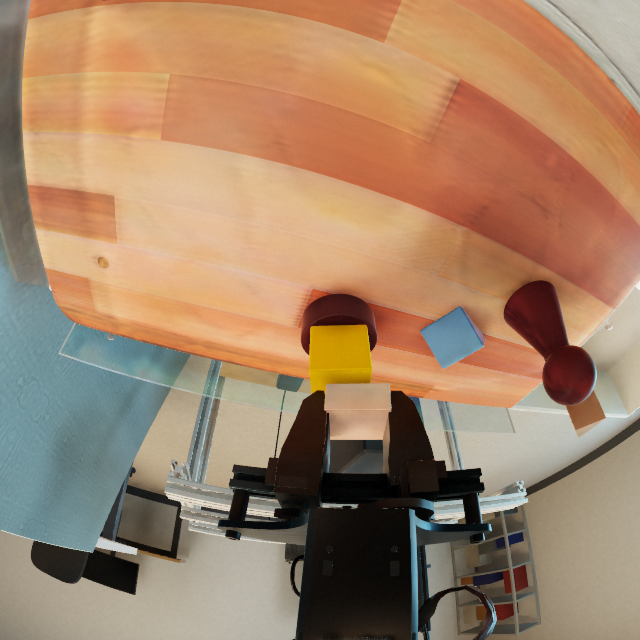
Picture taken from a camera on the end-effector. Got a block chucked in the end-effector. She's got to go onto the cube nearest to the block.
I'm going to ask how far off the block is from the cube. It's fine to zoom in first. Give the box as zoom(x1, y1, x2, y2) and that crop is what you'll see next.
zoom(250, 310, 430, 490)
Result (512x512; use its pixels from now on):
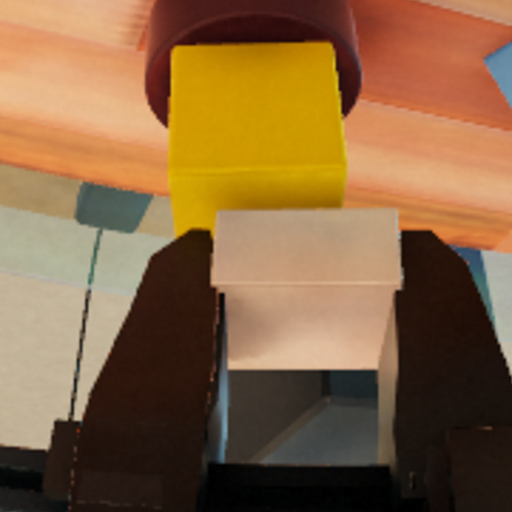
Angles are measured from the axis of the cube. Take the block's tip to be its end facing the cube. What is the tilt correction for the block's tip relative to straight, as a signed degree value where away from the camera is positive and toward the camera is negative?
-3°
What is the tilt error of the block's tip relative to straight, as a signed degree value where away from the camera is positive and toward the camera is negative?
+3°
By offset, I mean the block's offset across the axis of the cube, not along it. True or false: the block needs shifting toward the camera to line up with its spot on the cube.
True
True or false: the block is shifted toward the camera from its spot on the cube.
False
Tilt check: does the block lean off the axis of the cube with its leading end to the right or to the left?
Right
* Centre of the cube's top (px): [257, 221]
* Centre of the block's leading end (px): [306, 257]
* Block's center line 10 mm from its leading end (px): [306, 308]
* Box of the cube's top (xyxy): [165, 168, 350, 266]
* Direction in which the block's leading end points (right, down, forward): [0.07, -0.67, 0.74]
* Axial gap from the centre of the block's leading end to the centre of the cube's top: 0.46 cm
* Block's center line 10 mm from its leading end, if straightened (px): [310, 310]
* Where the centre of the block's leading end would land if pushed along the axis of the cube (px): [305, 234]
